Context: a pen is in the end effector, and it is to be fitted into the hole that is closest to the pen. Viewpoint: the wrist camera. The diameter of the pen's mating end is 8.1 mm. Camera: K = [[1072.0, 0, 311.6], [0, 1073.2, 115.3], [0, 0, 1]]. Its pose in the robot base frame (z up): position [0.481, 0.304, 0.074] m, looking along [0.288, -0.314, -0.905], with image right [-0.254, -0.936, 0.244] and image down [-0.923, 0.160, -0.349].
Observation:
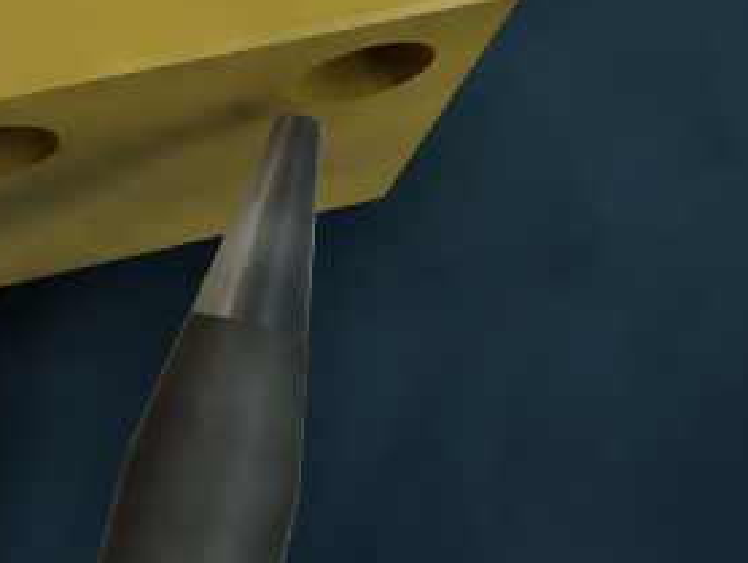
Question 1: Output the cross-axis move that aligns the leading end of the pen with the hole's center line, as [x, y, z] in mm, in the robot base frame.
[0.0, -4.5, 1.0]
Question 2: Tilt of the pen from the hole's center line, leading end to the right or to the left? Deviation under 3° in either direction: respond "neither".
right
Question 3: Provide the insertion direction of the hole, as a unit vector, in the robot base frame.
[1.00, 0.00, 0.00]
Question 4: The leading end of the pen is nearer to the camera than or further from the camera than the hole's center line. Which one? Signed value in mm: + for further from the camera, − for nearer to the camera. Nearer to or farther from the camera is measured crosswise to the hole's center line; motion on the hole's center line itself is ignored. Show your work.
Leading end at (299, 121), hole at (362, 75)
Gap along the axis ≈ 2.0 mm
Pushed straight in, it lands at (291, 91)
Its miss has a component of 3.2 px nearer to the camera
Scale that way ≈ 5.02 px/mm
Offset = 3.2 / 5.02 = 0.6 mm
So: -0.6
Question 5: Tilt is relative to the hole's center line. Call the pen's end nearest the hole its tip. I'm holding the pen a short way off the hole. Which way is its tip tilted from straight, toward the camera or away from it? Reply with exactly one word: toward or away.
away
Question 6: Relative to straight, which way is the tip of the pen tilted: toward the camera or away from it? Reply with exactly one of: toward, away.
away
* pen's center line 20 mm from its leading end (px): (217, 454)
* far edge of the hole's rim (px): (366, 97)
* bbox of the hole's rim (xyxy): [288, 42, 435, 104]
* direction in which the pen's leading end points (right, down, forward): [0.22, -0.92, 0.32]
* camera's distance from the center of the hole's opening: 6.7 cm
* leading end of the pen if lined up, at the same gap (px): (370, 104)
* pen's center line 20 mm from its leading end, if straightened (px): (388, 452)
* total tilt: 28°
